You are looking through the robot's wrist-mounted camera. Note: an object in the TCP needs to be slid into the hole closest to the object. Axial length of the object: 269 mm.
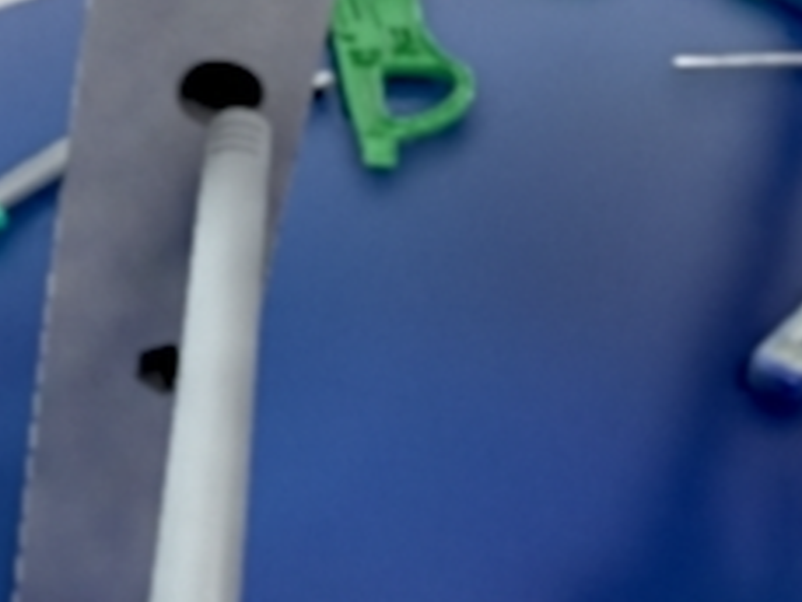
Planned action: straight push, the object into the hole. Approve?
No. Swing the object's rear end 2° left and 9° to the near side, pivoting on its leading end. Shift the object 3.1 mm left and 1.7 mm to the near side. Then slide it straight in.
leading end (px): (240, 125)
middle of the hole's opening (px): (220, 92)
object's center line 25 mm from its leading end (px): (234, 246)
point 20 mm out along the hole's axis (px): (211, 160)
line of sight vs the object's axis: 36°
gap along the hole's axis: 6.1 mm
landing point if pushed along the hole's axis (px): (242, 106)
